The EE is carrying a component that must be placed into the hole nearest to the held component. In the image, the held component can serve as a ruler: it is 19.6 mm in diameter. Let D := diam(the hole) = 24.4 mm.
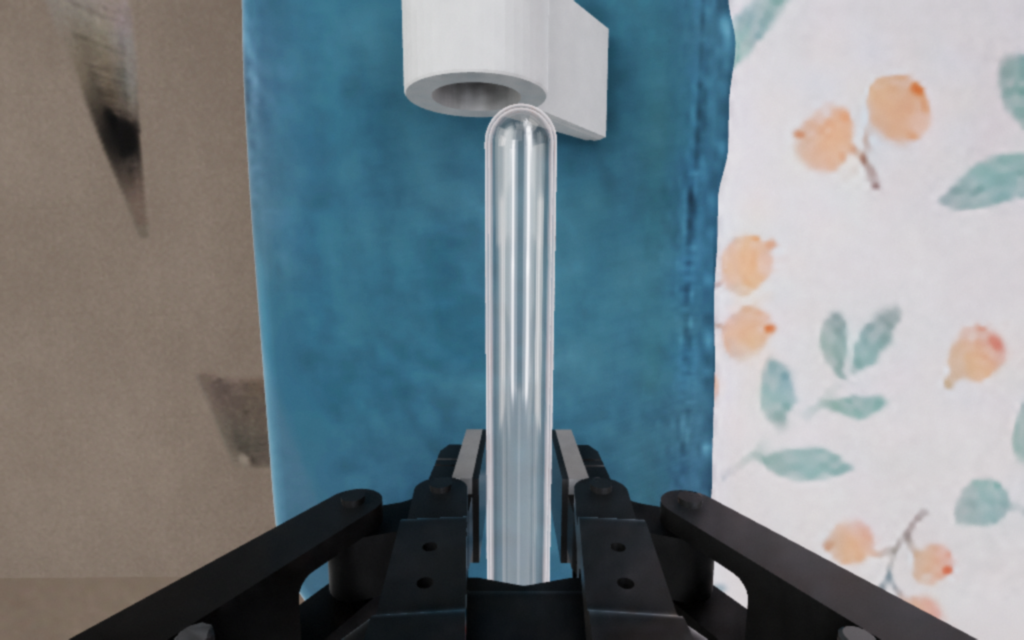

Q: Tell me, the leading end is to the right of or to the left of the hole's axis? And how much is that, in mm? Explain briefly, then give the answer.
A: Leading end at (521, 105), hole at (476, 97)
Gap along the axis ≈ 2.4 mm
Pushed straight in, it lands at (521, 95)
Its miss has a component of 44.5 px to the right
Scale that way ≈ 3.7 px/mm
Offset = 44.5 / 3.7 = 12.0 mm
=> Right, 12.0 mm

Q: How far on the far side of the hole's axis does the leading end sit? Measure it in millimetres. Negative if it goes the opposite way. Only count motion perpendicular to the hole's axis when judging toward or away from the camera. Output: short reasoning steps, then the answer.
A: Leading end at (521, 105), hole at (476, 97)
Gap along the axis ≈ 2.4 mm
Pushed straight in, it lands at (521, 95)
Its miss has a component of 2.5 px nearer to the camera
Scale that way ≈ 1.18 px/mm
Offset = 2.5 / 1.18 = 2.1 mm
=> -2.1

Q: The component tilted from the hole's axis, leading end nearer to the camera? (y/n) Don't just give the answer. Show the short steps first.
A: If it were straight, the component would be seen about 74° from end-on
It's seen about 75° from end-on
Its rear end leans 75 - 74 = 1° further from the camera, so its leading end points nearer to the camera
=> Yes
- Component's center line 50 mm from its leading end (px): (519, 290)
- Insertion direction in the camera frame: [0.00, -0.99, -0.13]
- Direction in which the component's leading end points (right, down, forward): [0.00, -0.99, -0.16]
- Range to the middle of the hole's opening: 14.8 cm
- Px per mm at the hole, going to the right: 3.7
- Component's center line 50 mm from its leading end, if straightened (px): (520, 290)
